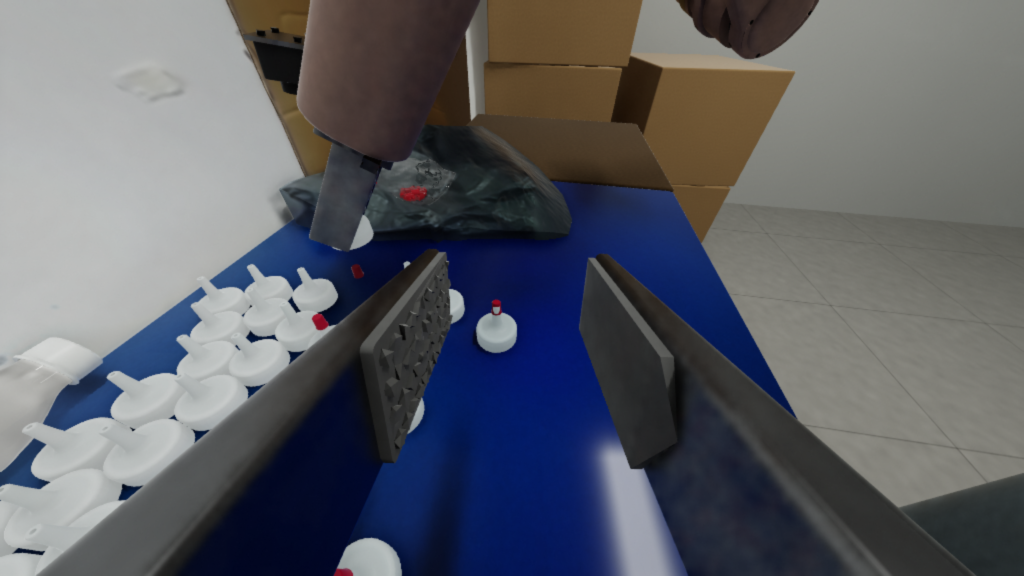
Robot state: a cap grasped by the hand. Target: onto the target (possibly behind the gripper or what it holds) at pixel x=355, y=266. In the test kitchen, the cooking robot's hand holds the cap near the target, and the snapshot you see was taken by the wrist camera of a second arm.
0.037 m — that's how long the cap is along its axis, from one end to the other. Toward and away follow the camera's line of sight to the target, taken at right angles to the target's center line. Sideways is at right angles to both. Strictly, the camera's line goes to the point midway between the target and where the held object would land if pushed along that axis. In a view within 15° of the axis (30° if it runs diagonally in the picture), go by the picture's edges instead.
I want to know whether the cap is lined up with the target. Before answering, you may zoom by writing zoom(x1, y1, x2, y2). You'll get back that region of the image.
zoom(300, 210, 400, 310)
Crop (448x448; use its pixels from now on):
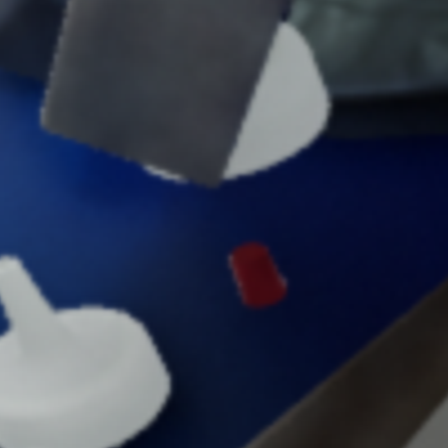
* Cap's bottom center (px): x=233, y=125
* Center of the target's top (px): x=247, y=252
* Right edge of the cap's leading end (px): x=327, y=96
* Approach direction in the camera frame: [-0.02, 0.74, 0.67]
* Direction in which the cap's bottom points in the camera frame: [0.00, 0.71, 0.70]
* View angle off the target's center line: 56°
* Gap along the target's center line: 26 mm
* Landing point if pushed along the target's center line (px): x=278, y=240
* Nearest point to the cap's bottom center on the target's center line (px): x=198, y=136

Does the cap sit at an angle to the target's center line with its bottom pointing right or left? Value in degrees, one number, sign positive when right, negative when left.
+2

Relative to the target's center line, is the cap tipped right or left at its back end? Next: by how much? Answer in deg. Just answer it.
2° left
